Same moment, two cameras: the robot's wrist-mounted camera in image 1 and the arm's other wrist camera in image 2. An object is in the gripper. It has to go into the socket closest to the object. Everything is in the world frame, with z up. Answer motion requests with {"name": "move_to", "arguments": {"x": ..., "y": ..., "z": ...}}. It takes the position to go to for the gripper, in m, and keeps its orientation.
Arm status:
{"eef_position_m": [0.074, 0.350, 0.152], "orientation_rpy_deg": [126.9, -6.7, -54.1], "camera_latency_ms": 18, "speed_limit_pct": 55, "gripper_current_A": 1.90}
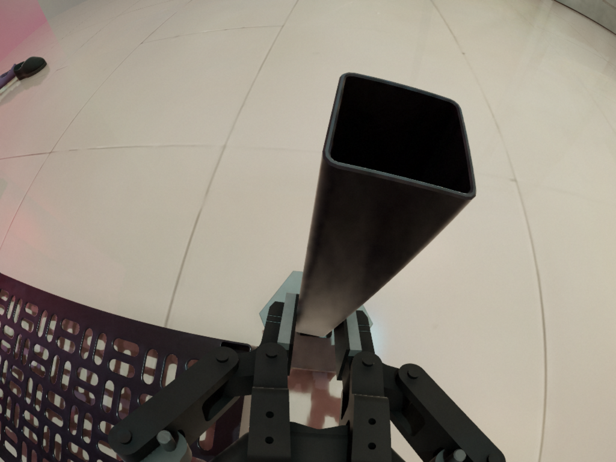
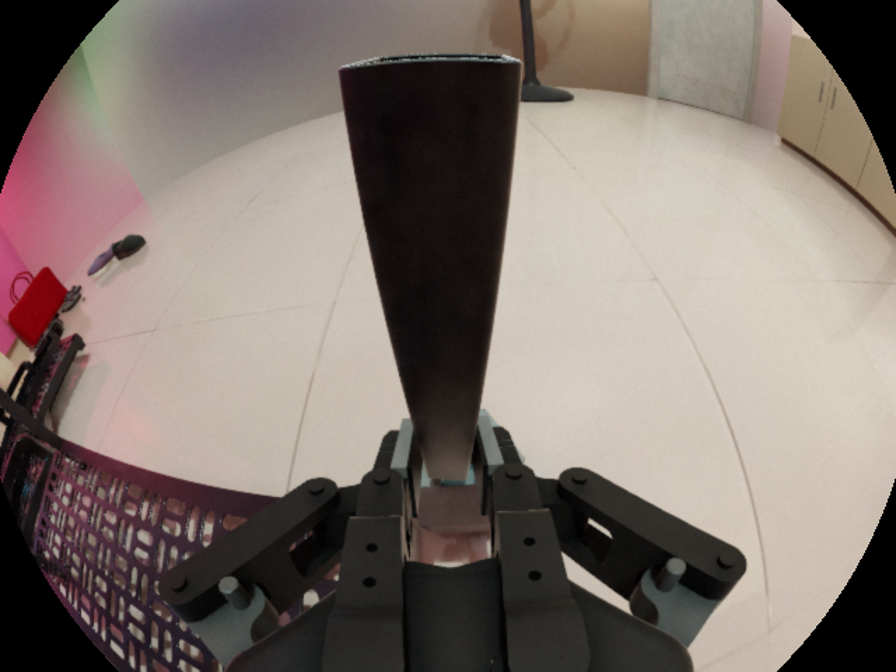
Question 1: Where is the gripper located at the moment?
[0.074, 0.350, 0.152]
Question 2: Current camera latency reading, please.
18 ms
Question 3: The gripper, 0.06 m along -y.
{"name": "move_to", "arguments": {"x": 0.074, "y": 0.290, "z": 0.152}}
